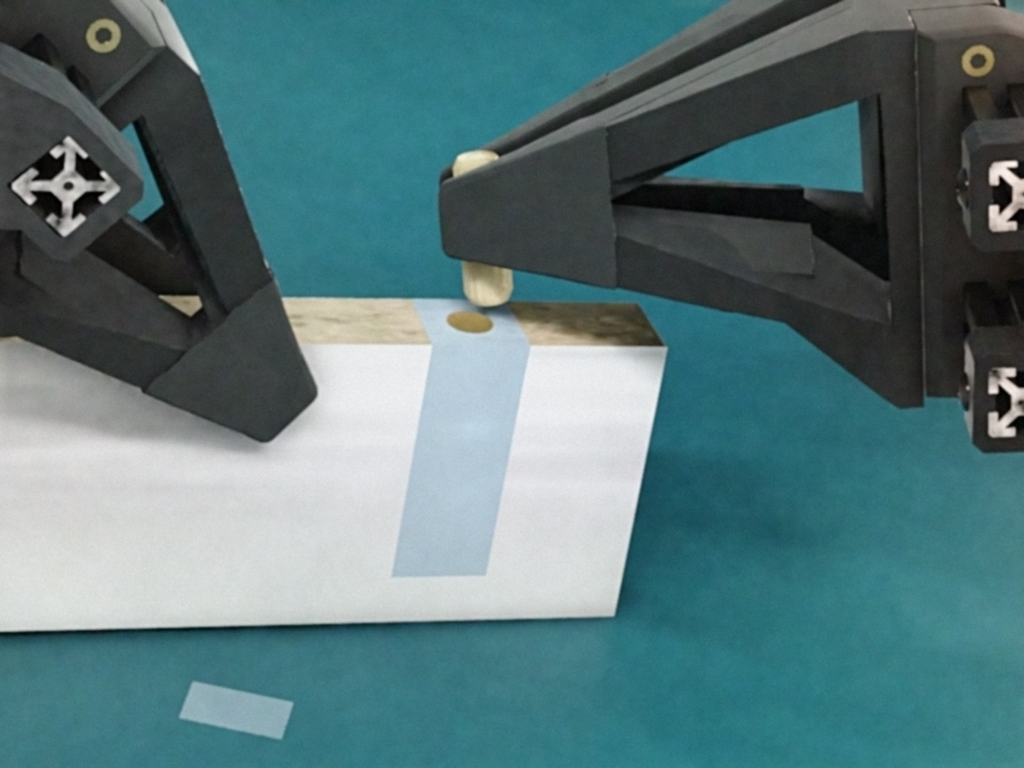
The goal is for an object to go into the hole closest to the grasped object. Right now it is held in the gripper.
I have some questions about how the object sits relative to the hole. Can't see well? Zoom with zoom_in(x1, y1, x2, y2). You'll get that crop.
zoom_in(360, 100, 610, 350)
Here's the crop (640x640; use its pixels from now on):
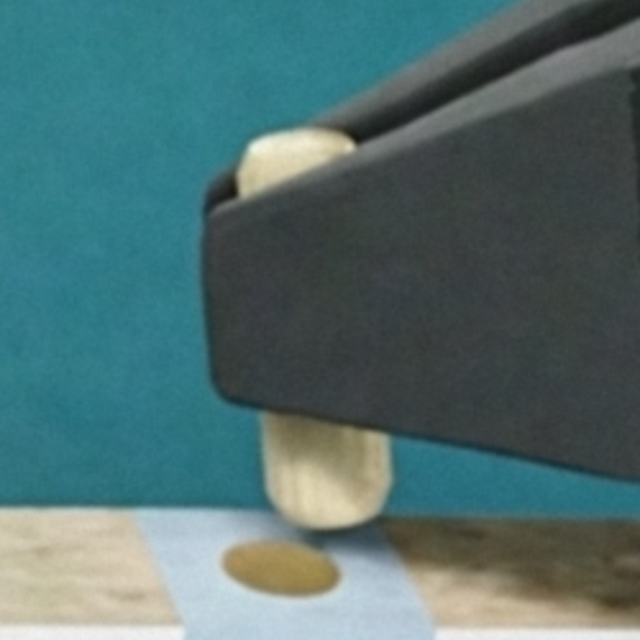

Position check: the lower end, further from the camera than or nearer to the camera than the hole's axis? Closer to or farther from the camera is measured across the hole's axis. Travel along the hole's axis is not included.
further

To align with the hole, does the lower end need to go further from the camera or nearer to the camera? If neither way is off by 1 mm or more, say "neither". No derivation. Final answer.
nearer

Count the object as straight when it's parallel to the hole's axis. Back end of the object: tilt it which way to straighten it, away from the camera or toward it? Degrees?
Toward the camera, 6°

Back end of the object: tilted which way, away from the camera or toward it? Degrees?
Away from the camera, 6°

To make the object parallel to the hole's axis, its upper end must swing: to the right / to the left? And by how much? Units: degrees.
13° right

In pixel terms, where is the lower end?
x=331, y=509

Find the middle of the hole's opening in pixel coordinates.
x=280, y=569

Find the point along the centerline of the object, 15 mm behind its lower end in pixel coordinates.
x=311, y=291

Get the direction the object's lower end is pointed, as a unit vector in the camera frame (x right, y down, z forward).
[0.08, 0.93, 0.36]

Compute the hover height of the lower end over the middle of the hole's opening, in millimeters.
2.9
